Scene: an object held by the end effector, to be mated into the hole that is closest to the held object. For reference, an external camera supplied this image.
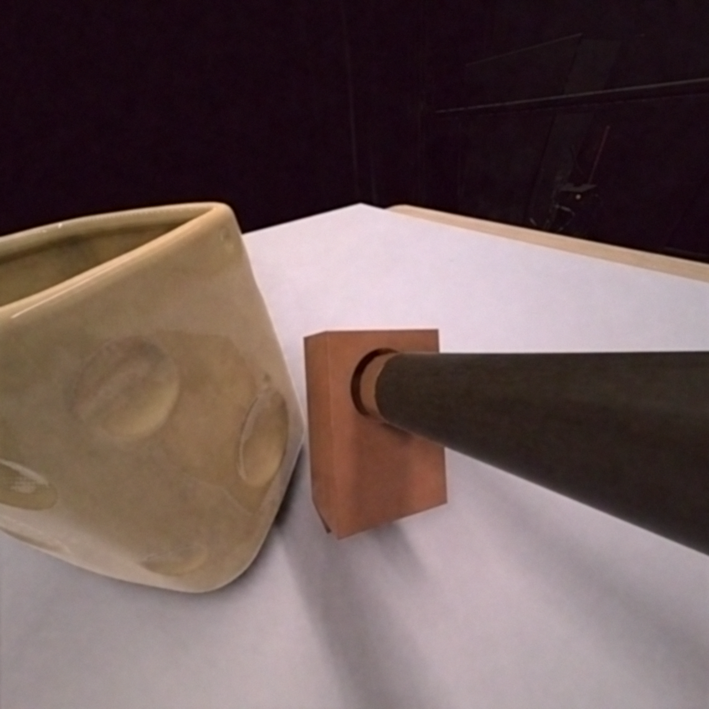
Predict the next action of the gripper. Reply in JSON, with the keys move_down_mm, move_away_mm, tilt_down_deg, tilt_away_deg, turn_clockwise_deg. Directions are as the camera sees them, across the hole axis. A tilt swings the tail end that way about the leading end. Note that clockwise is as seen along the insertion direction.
{"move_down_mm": -0.2, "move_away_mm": -0.2, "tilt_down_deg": 1, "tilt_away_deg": -2, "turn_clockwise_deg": 0}
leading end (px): (386, 386)
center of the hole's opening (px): (384, 385)
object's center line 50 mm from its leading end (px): (602, 416)
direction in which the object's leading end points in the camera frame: [-0.44, 0.02, 0.90]
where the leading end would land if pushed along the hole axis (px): (384, 385)
